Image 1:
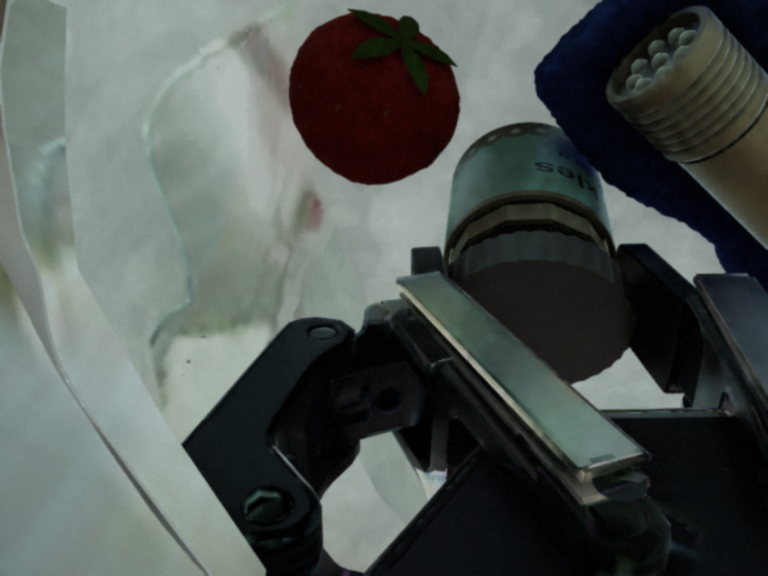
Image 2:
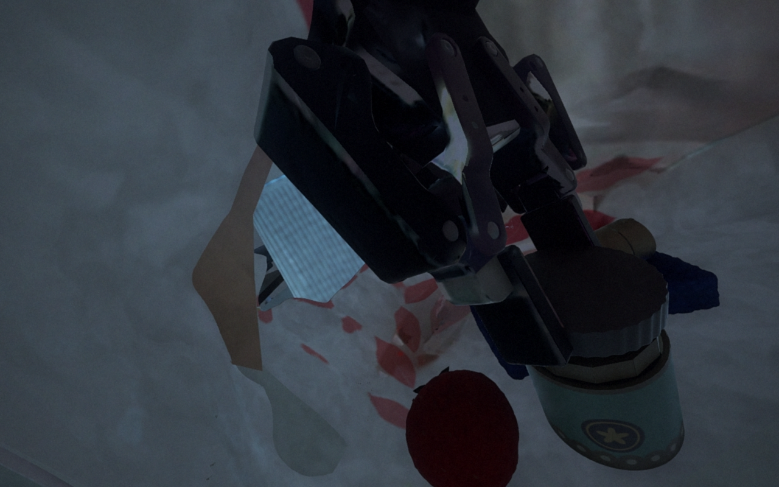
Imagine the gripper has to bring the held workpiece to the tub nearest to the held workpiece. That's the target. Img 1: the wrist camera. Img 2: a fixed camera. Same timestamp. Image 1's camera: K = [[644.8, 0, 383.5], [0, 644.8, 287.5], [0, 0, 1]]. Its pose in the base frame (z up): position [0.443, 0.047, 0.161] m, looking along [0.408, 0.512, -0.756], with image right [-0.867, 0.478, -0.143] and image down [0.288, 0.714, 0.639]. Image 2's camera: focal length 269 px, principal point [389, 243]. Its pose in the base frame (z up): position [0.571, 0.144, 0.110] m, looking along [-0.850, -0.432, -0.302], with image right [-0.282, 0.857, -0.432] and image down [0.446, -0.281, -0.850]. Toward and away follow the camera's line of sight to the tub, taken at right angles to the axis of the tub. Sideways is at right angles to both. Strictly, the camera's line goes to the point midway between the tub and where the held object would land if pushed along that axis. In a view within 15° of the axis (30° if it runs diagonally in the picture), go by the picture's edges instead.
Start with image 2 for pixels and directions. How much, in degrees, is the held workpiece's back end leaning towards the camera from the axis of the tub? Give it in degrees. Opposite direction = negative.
+2
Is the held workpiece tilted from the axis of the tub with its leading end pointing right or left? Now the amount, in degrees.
left, 5 degrees
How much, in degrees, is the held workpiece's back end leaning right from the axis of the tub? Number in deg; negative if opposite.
+5
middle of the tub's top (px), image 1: [528, 285]
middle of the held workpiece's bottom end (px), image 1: [530, 302]
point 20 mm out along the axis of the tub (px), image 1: [530, 337]
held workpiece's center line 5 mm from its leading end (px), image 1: [530, 316]
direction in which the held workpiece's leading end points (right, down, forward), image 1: [0.13, -0.71, 0.69]
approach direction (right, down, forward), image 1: [0.14, -0.64, 0.76]
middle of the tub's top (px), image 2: [578, 319]
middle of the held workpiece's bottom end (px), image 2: [572, 302]
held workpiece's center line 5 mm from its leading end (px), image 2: [570, 291]
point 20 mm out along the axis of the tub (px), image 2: [565, 275]
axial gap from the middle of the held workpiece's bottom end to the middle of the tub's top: 8 mm
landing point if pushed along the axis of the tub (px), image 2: [576, 318]
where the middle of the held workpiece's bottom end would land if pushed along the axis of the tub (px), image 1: [529, 283]
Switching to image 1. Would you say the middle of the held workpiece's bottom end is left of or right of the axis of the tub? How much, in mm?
0 mm
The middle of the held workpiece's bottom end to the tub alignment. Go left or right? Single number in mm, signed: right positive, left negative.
0
